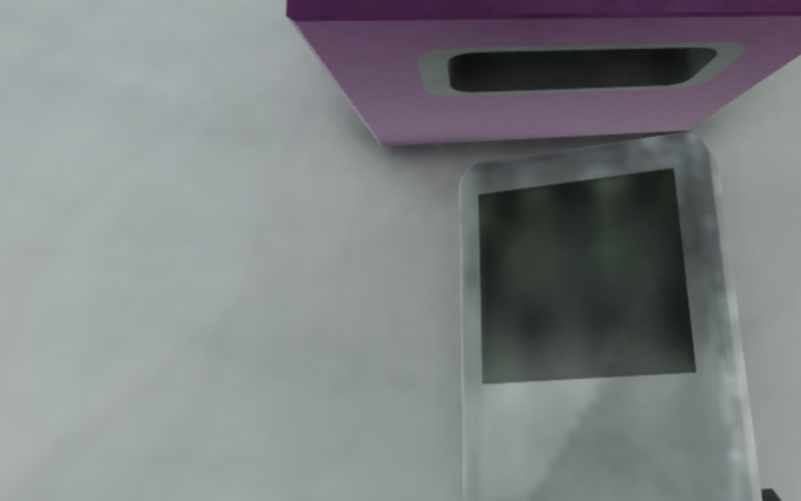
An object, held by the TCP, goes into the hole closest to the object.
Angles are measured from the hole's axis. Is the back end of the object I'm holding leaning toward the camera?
Yes.

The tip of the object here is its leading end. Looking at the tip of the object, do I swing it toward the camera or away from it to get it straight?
Toward

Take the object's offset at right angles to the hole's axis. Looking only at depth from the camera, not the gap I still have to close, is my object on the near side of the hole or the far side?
It's on the near side.
